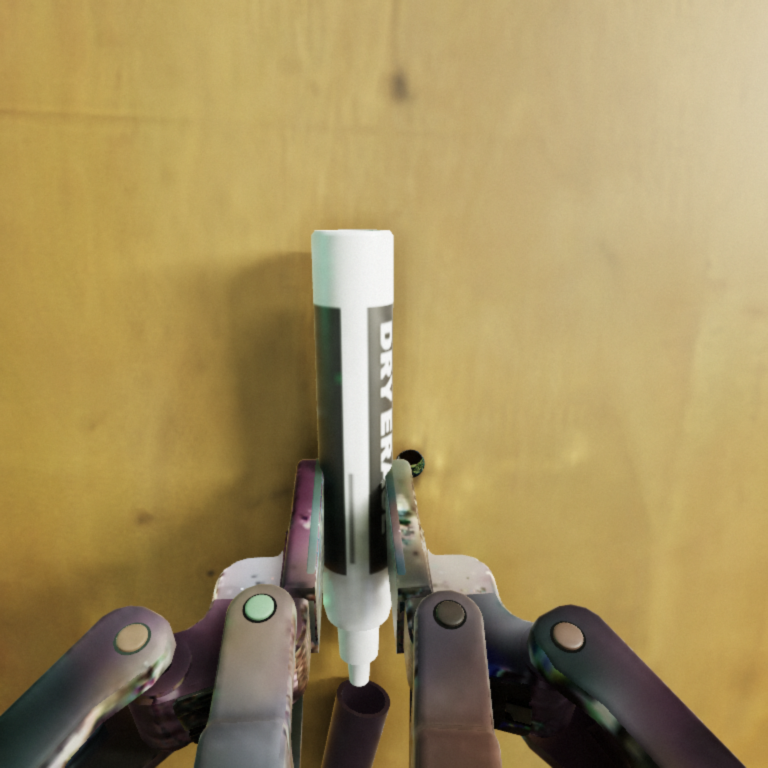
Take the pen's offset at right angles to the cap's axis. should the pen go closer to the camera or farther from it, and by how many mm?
farther from the camera, 1 mm
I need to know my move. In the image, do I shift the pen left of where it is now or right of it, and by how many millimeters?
Right of it, 2 mm
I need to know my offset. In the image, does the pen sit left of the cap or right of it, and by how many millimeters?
Left of it, 2 mm
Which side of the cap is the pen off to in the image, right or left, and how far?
Left, 2 mm
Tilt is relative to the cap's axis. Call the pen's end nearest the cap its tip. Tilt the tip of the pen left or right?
Left
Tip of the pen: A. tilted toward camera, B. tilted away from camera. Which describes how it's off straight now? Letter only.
B
